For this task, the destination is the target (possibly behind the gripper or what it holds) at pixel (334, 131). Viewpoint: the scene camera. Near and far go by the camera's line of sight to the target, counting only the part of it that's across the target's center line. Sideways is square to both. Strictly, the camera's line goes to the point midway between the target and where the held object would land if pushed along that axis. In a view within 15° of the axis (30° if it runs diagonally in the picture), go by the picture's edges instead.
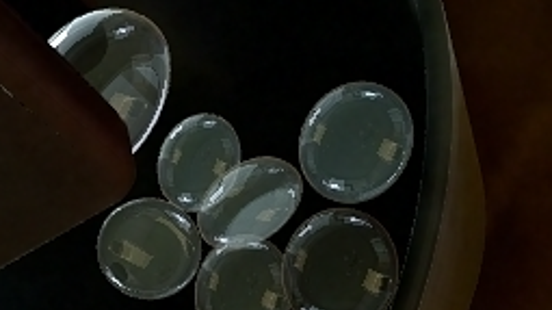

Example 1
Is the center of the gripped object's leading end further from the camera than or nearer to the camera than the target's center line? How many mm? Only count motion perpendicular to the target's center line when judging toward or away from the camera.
1.6 mm further

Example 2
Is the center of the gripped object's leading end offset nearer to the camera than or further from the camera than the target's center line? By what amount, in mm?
1.6 mm further

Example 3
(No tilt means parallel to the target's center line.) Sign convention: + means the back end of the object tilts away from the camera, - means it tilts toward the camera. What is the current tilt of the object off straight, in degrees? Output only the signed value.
+5

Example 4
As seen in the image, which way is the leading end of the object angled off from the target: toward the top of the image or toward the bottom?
bottom

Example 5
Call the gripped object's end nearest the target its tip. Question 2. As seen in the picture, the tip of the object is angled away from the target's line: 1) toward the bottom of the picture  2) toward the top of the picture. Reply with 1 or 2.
1
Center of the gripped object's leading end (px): [119, 113]
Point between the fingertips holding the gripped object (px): [41, 137]
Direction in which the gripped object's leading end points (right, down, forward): [0.57, 0.37, 0.73]
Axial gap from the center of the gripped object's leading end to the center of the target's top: 32.8 mm
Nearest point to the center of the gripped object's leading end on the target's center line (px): [165, 32]
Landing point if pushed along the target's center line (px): [298, 185]
